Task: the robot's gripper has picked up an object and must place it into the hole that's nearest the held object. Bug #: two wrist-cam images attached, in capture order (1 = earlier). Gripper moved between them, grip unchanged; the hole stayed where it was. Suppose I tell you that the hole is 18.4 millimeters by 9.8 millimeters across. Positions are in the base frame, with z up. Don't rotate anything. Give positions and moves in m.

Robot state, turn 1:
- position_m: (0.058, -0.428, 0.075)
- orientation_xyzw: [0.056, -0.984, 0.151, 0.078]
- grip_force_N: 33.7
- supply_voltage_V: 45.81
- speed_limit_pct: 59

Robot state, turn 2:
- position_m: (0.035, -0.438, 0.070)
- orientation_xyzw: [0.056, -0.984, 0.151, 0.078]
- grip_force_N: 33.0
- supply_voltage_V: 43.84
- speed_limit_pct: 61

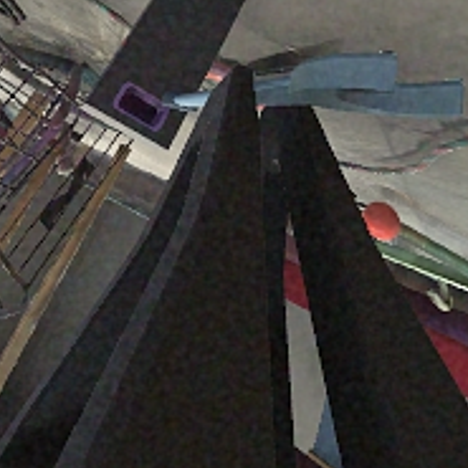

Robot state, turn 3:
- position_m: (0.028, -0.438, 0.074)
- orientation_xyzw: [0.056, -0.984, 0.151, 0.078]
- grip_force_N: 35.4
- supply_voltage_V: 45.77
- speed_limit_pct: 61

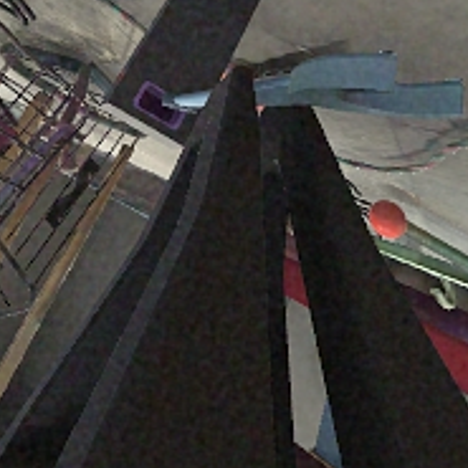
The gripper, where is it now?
(0.028, -0.438, 0.074)
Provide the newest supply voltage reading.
45.77 V
